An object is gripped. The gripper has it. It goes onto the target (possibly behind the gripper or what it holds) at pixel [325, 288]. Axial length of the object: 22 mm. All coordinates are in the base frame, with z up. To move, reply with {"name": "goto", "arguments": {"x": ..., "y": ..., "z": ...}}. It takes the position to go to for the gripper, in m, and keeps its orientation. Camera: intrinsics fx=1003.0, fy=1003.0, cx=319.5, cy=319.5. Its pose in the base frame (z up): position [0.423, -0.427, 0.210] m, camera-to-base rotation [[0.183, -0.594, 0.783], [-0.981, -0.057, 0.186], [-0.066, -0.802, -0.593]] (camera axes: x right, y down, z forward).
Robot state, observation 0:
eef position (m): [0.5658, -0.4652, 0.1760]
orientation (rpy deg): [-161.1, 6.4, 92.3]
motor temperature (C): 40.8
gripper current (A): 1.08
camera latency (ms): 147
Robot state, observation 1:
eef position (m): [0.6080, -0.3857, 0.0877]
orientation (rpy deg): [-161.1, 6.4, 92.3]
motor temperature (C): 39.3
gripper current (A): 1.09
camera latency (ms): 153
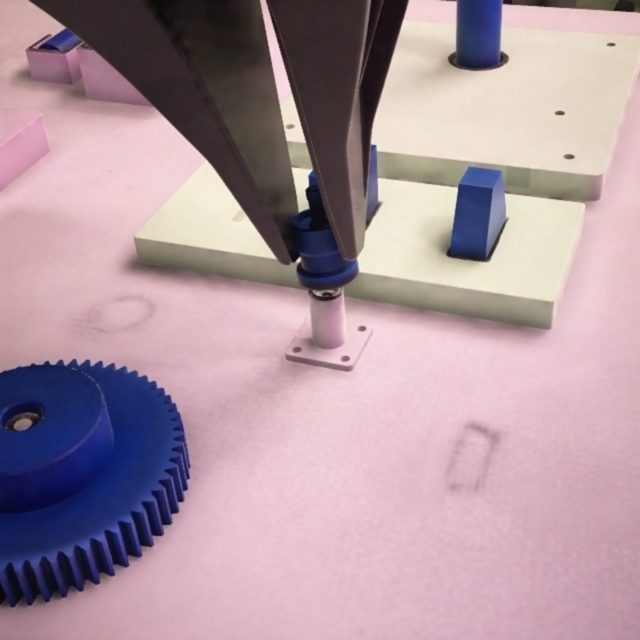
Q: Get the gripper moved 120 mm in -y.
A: {"name": "goto", "arguments": {"x": 0.6080, "y": -0.5057, "z": 0.0877}}

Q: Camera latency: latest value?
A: 153 ms
